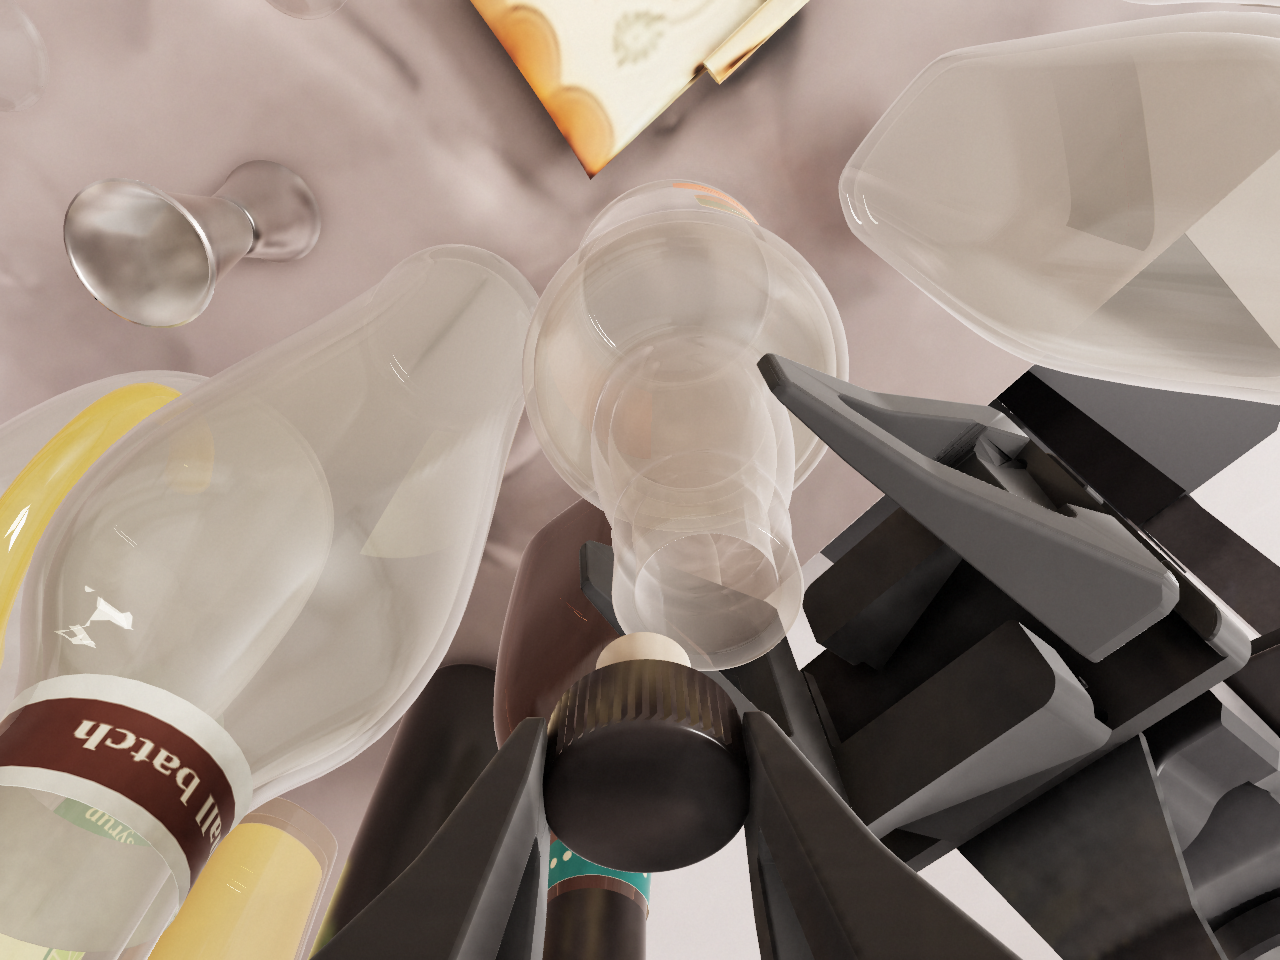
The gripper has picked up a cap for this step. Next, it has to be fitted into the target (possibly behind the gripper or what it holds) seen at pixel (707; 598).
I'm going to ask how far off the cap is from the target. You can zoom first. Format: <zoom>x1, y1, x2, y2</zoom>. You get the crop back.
<zoom>390, 460, 800, 870</zoom>
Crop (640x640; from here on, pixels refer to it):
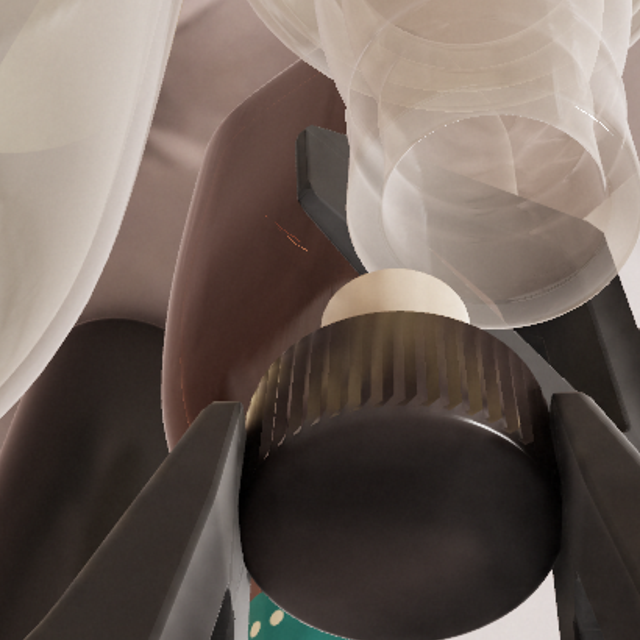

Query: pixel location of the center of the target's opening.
[496, 216]

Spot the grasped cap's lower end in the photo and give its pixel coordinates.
[395, 323]

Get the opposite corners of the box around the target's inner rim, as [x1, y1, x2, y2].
[382, 118, 611, 305]

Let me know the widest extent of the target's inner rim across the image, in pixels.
231 px

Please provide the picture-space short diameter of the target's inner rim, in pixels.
187 px

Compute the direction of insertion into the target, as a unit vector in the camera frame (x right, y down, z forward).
[0.01, -0.46, 0.89]

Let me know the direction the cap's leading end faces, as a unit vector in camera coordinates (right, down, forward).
[-0.01, -0.43, 0.90]

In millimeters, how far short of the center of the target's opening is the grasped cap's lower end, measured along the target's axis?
1 mm

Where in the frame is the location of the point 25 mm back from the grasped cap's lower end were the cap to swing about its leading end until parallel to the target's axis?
[392, 521]

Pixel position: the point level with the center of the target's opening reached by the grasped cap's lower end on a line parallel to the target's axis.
[395, 316]

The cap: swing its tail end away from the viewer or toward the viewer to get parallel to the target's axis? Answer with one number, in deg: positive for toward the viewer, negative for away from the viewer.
-2

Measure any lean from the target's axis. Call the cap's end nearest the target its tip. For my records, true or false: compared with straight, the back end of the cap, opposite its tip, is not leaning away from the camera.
True

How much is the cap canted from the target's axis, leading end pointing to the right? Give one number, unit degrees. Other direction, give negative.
-2

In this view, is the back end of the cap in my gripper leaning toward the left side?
No

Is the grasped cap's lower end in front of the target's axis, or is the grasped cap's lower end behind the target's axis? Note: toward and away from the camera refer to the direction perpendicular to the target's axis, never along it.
Behind

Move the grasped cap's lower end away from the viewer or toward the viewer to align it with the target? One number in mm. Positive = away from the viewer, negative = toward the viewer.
-12

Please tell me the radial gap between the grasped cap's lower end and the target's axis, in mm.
16 mm
